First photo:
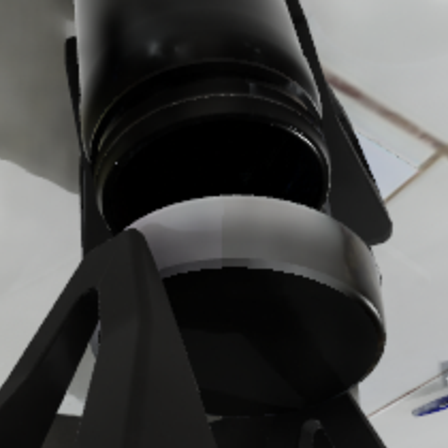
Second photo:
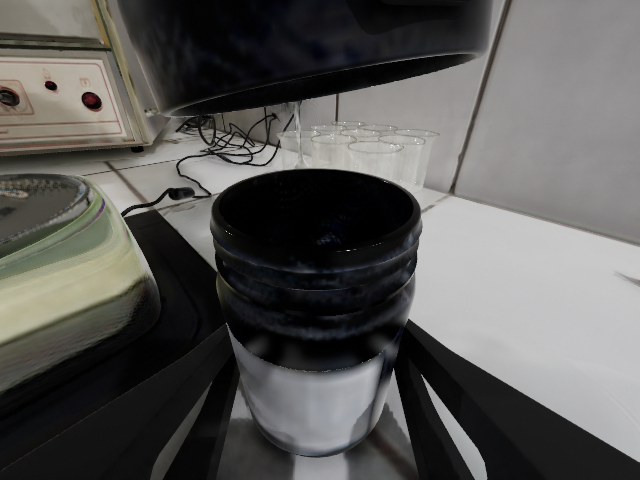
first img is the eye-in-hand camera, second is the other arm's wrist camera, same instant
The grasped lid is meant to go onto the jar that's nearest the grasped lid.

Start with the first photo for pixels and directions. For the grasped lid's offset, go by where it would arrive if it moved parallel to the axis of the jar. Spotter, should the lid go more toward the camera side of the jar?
Yes

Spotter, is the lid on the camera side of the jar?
No

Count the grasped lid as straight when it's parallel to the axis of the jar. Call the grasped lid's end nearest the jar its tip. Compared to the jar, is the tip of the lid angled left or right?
Right.

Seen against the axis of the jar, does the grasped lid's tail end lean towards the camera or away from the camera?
towards

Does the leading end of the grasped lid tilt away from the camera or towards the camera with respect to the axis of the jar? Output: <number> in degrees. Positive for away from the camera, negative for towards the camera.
5

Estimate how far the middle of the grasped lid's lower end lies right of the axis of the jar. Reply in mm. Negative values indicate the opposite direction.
0.4
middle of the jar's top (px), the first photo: x=218, y=203
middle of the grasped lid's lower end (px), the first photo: x=239, y=293
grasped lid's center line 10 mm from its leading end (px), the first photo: x=238, y=329
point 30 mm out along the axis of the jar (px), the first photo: x=239, y=301
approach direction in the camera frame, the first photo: [-0.19, -0.84, 0.51]
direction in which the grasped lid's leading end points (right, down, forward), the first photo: [-0.01, -0.82, 0.57]
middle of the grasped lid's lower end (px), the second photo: x=317, y=91
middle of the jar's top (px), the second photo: x=316, y=195
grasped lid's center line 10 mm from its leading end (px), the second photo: x=309, y=37
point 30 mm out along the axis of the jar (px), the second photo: x=316, y=71
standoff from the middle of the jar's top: 26.1 mm
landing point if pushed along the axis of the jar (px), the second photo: x=317, y=199
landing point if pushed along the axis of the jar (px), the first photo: x=221, y=209

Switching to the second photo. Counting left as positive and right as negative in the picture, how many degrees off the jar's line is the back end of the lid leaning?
10°

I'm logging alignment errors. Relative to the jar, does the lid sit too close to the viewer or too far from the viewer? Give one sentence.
It sits too close to the viewer.
